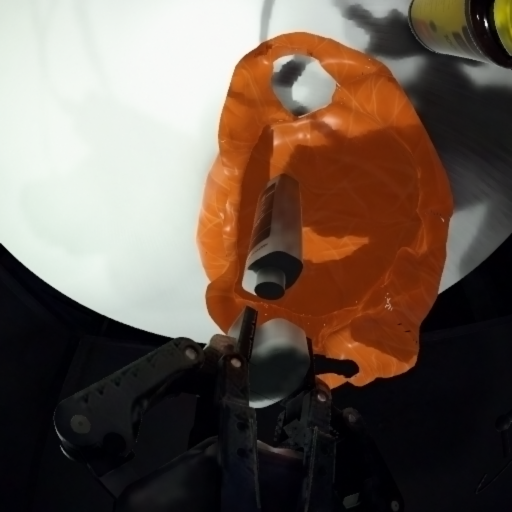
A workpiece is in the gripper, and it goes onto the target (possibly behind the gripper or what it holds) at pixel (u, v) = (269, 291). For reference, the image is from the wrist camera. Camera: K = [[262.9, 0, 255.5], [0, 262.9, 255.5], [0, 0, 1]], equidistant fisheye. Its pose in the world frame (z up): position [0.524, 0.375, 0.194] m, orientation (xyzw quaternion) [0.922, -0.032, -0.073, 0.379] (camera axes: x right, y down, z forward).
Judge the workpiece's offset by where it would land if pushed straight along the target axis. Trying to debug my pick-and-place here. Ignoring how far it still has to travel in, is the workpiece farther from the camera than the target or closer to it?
Farther

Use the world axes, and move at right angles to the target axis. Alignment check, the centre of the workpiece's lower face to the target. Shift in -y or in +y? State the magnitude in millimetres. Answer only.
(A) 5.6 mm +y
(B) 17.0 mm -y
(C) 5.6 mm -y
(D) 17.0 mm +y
A

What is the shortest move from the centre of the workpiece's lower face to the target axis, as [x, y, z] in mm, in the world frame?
[-1.8, 5.6, 0.0]

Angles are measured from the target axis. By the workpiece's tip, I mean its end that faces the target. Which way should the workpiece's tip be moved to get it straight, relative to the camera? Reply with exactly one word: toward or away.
toward

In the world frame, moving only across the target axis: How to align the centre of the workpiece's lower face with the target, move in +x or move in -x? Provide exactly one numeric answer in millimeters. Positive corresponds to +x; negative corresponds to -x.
-1.8

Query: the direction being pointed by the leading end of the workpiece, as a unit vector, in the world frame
[-0.10, -0.43, -0.90]

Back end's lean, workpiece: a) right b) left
a

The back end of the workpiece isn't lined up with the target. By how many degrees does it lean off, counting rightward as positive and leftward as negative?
+3°

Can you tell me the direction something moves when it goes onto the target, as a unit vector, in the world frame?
[0.00, 0.00, -1.00]

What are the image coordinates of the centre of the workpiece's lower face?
(267, 352)

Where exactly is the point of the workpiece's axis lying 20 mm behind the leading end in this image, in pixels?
(267, 379)

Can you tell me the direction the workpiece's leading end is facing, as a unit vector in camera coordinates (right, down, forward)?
[0.05, -0.32, 0.94]

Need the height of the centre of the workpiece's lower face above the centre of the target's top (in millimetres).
36.8 mm

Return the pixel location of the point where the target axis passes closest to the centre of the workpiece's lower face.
(263, 348)

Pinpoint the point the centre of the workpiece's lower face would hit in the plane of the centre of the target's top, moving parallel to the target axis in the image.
(273, 297)
